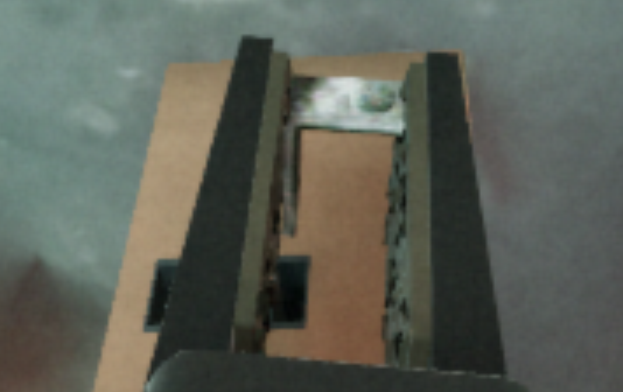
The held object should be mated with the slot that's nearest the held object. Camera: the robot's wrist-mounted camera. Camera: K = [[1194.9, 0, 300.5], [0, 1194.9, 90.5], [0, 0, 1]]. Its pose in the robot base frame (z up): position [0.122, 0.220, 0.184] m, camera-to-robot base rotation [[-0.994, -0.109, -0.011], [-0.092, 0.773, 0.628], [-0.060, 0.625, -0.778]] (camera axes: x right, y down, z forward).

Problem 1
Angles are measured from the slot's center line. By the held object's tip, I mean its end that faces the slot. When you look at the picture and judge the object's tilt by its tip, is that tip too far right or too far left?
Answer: The tip is too far left.
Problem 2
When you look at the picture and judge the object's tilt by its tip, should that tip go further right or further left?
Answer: The tip should go further right.
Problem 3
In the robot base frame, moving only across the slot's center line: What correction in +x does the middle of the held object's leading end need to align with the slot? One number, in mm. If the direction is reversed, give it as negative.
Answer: 1.7
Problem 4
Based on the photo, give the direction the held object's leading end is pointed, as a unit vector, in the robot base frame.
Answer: [-0.07, 1.00, 0.02]
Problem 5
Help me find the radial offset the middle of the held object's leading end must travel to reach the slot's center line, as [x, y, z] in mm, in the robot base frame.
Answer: [1.7, 0.3, -0.1]
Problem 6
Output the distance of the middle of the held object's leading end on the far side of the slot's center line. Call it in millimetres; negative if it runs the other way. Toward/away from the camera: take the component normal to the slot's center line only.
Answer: -0.4
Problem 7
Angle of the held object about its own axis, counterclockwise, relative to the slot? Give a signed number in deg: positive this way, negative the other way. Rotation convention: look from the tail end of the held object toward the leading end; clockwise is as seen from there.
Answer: -1
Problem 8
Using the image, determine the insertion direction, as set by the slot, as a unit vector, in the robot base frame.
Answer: [-0.19, 0.98, 0.00]
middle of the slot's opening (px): (289, 290)
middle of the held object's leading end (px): (290, 221)
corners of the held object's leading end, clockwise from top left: (286, 198), (299, 199), (295, 244), (281, 243)
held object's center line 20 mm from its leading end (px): (294, 108)
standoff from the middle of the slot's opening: 14.3 mm
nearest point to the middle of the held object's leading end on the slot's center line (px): (278, 221)
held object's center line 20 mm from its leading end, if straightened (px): (274, 110)
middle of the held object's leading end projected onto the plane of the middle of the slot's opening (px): (300, 291)
